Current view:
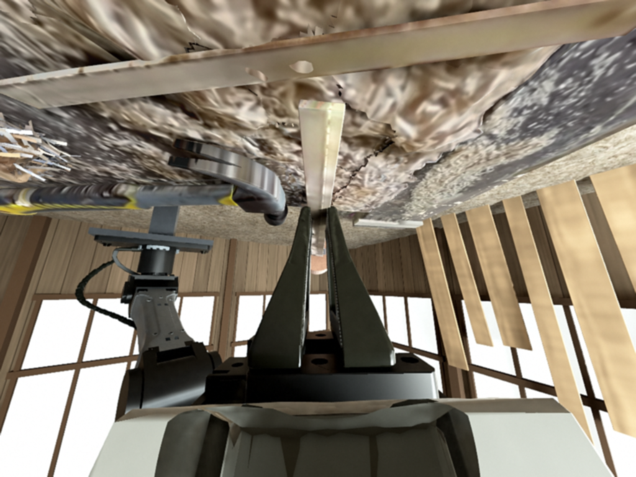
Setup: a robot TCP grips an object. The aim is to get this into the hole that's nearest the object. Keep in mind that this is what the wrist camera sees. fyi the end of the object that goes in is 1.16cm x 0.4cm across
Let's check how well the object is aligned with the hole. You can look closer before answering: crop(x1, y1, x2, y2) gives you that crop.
crop(280, 210, 380, 310)
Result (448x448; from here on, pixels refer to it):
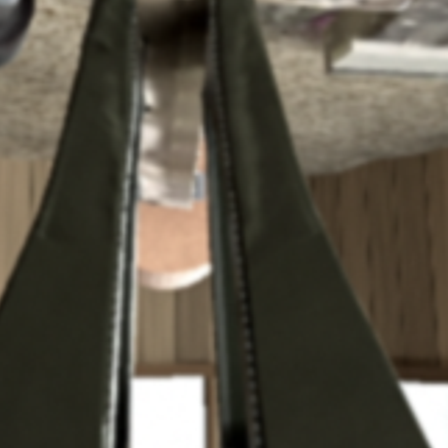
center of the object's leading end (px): (167, 198)
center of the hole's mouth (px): (169, 185)
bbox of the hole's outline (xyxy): [139, 173, 198, 198]
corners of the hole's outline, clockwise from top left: (139, 173), (198, 174), (198, 198), (139, 197)
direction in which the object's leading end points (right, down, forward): [-0.01, 0.40, 0.92]
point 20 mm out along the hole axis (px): (171, 168)
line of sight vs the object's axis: 19°
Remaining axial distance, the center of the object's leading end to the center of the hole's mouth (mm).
Hard to tell from nearly end-on: roughly 0 to 13 mm. A side view would settle it.
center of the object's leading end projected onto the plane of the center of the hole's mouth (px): (167, 198)
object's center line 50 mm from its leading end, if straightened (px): (174, 149)
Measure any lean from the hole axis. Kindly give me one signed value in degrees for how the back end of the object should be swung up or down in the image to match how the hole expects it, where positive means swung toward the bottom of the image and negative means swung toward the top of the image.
+10°
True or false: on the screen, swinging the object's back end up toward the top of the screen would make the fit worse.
True
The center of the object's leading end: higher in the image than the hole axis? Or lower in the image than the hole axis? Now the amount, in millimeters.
lower, 3 mm
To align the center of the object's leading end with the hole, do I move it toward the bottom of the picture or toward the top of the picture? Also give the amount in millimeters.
up, 3 mm
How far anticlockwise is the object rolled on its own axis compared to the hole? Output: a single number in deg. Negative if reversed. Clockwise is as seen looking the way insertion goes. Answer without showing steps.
-7
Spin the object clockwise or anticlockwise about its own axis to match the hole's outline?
anticlockwise
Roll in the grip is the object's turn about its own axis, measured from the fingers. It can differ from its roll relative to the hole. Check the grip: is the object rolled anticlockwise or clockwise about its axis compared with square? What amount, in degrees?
clockwise, 7°
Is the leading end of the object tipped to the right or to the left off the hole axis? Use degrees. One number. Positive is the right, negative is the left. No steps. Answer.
1
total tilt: 10°
